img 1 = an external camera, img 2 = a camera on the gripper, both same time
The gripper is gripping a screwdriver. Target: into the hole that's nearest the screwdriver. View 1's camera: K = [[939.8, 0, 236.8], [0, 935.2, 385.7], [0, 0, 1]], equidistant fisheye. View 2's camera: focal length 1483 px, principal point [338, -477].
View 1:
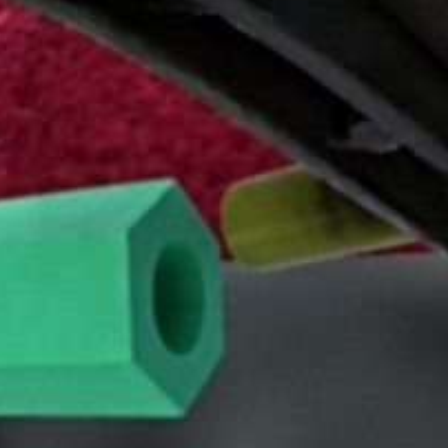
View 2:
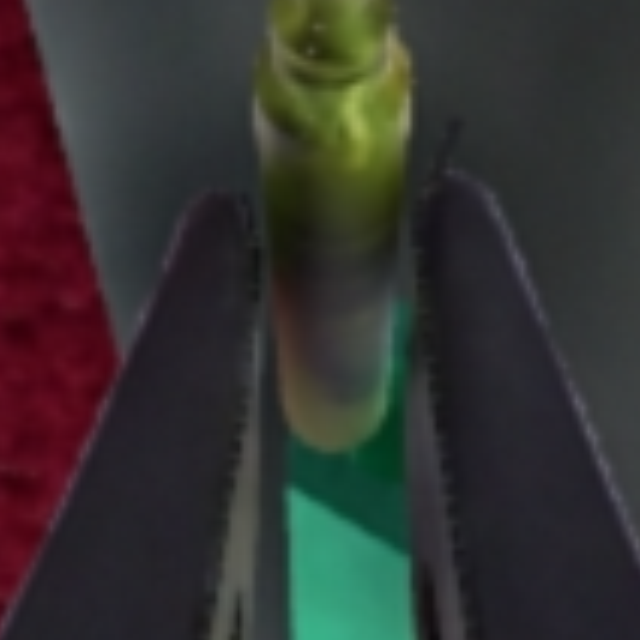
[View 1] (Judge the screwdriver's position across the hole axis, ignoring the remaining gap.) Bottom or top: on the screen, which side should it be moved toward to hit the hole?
bottom
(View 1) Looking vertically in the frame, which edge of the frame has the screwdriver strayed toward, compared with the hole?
The top edge
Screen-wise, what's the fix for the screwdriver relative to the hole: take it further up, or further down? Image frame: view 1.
Take it further down on the screen.
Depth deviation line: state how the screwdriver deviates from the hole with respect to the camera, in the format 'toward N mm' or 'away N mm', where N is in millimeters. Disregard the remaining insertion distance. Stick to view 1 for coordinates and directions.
away 1 mm
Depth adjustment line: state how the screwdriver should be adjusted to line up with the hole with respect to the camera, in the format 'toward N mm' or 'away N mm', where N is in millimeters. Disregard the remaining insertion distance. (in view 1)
toward 1 mm
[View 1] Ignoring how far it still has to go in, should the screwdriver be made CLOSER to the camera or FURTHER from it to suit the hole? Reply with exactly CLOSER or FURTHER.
CLOSER
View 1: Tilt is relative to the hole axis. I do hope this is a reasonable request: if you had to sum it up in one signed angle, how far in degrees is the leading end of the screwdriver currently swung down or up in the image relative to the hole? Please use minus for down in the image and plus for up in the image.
-7.4°
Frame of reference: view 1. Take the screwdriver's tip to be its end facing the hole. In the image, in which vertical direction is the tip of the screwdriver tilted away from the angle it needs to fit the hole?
Down
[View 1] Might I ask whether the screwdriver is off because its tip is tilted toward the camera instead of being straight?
No
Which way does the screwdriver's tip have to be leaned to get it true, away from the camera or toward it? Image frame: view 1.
Toward
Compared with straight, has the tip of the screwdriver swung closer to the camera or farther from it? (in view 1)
farther
